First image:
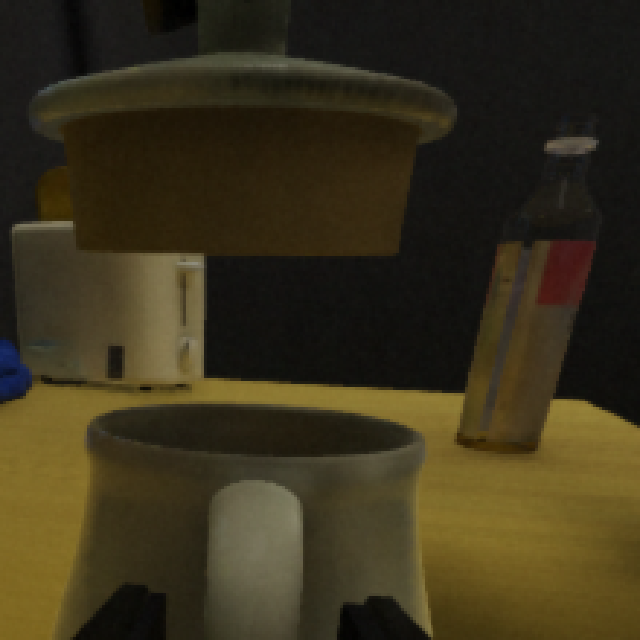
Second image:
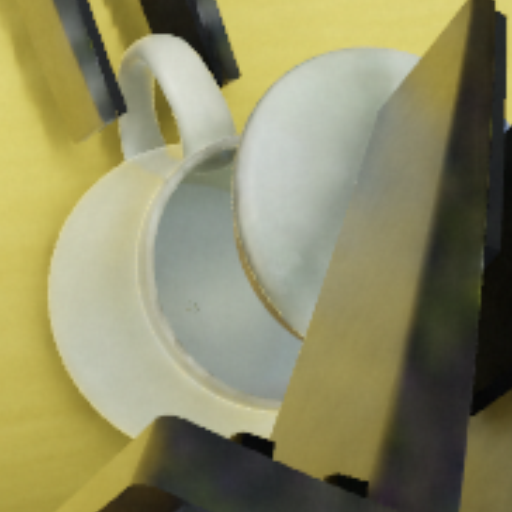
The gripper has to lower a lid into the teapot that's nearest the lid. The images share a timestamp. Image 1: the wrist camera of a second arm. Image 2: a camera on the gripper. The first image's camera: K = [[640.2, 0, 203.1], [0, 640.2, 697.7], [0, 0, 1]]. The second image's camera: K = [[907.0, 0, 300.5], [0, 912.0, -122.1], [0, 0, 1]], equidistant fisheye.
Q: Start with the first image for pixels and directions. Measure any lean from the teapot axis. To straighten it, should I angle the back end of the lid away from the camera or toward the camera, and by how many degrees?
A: Away from the camera, 4 degrees
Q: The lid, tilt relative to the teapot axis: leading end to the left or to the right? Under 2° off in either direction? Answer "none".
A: none
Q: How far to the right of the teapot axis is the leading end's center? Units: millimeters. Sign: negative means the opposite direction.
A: -5.1
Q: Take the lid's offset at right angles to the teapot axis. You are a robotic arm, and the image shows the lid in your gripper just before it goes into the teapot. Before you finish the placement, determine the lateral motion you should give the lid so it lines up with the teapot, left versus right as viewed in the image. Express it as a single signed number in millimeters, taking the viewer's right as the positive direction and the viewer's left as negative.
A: +5.1 mm
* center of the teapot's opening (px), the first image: [254, 425]
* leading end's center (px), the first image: [235, 252]
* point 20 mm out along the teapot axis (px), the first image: [263, 299]
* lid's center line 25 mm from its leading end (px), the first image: [242, 40]
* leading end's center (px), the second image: [362, 230]
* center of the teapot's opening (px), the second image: [287, 266]
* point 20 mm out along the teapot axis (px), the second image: [327, 247]
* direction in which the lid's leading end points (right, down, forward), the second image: [-0.38, 0.59, 0.71]
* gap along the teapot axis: 26.5 mm
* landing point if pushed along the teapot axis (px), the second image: [306, 256]
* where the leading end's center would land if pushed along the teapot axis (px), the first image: [227, 423]
